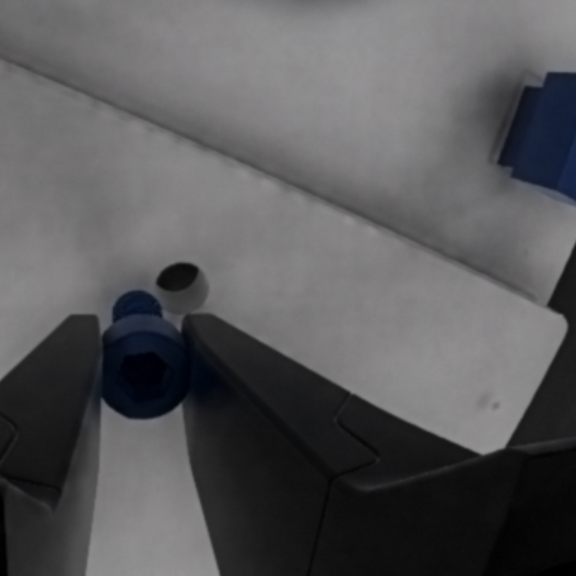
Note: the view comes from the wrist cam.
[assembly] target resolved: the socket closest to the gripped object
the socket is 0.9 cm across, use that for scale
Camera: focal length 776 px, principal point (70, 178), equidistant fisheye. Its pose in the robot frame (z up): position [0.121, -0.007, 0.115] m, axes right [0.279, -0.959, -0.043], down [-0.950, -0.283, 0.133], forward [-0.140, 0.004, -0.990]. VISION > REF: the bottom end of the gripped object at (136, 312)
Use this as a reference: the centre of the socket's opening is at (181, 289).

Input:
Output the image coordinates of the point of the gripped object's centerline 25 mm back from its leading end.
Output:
(143, 368)
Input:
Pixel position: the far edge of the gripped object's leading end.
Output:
(142, 335)
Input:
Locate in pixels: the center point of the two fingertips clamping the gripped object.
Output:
(129, 349)
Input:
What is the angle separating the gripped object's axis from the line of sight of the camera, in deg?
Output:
18°
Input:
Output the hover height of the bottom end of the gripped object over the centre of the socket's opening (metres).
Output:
0.0028 m
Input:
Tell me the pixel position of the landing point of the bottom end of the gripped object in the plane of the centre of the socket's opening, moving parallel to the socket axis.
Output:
(136, 307)
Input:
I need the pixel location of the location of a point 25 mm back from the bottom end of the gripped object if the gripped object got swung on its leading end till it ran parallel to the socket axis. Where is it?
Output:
(143, 368)
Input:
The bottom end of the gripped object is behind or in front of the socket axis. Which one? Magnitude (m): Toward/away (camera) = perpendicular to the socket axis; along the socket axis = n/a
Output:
behind, 0.0014 m
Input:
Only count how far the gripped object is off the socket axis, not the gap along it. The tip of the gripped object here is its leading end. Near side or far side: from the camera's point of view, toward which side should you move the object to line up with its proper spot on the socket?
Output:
Near side
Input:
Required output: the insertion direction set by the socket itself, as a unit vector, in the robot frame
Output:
[0.00, 0.00, -1.00]
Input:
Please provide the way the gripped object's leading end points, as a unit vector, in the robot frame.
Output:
[0.00, 0.00, -1.00]
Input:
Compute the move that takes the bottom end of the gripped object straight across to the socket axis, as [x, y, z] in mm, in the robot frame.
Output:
[5.3, -6.4, 0.0]
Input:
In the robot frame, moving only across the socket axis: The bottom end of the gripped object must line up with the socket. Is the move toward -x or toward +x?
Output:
+x
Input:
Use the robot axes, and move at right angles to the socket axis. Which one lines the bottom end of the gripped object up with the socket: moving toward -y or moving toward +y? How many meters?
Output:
-y, 0.0064 m
